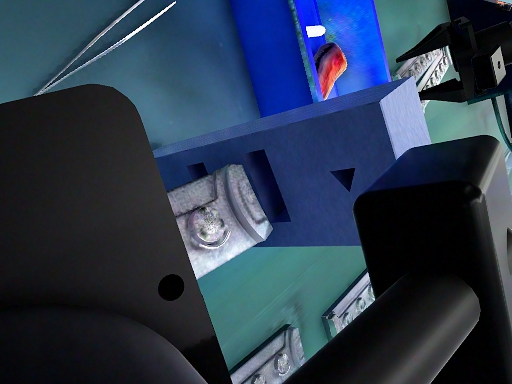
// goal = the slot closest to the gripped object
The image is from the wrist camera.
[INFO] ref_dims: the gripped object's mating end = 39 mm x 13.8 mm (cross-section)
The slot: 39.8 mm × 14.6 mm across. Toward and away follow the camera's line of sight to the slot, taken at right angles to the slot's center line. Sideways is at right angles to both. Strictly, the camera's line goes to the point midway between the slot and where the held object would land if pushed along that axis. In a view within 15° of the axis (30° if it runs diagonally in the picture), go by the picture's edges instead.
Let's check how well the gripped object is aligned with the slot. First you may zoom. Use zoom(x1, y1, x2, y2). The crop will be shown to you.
zoom(160, 100, 340, 280)
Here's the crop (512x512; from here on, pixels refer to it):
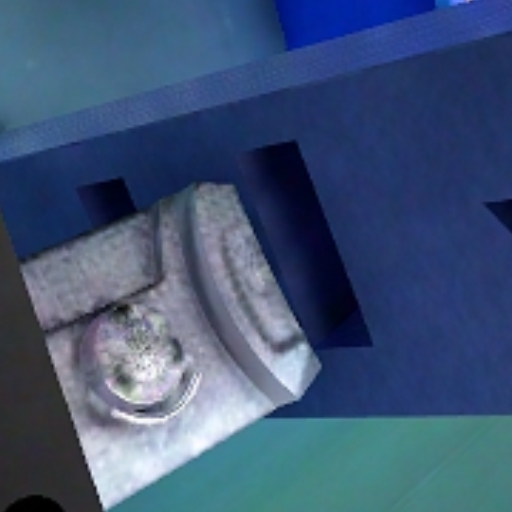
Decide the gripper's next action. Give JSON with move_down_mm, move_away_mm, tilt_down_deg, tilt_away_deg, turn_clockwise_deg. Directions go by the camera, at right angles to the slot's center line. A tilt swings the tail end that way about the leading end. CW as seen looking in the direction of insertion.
{"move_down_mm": 0.2, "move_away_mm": -0.2, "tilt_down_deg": 9, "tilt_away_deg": -5, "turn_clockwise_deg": 14}
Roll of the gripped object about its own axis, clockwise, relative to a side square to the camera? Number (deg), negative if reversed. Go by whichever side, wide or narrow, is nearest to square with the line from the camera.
1
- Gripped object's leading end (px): (255, 286)
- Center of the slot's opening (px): (304, 249)
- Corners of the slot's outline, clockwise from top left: (234, 153), (296, 139), (374, 345), (311, 349)
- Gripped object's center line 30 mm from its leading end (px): (117, 355)
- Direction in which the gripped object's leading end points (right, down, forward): [0.70, -0.34, 0.63]
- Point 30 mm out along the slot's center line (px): (200, 329)
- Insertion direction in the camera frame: [0.57, -0.43, 0.70]
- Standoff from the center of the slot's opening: 14.7 mm
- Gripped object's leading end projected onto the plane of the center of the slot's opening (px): (303, 249)
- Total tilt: 10 degrees
